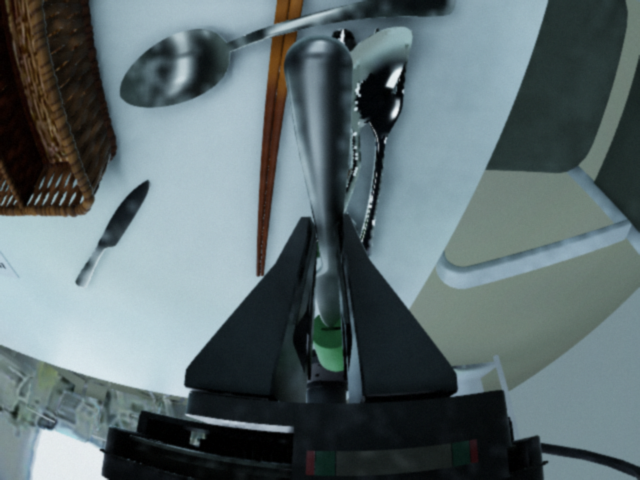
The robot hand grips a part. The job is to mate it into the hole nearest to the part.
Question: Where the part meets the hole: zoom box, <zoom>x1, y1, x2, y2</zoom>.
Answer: <zoom>290, 260, 390, 360</zoom>
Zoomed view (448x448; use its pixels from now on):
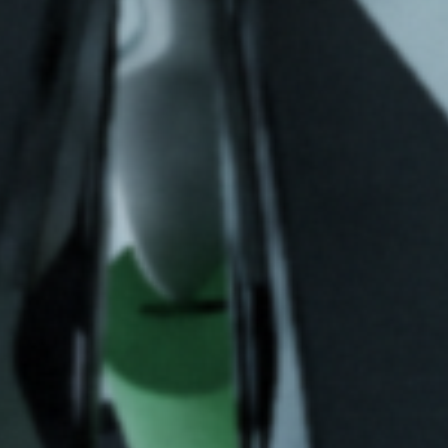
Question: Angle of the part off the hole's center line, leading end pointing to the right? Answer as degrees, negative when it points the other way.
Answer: -1.8
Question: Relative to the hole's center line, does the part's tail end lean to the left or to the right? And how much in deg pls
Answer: 1.8 degrees right
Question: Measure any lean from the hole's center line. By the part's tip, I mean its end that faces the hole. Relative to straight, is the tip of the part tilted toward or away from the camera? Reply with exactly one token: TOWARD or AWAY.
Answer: AWAY
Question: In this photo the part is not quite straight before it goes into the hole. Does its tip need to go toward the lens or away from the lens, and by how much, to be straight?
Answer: Toward the lens, 13.3°
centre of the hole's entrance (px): (187, 308)
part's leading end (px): (184, 299)
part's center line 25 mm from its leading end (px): (180, 257)
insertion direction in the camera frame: [0.13, 0.70, 0.71]
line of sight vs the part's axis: 15.9 degrees
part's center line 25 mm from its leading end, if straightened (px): (169, 227)
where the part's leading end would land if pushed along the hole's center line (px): (186, 308)
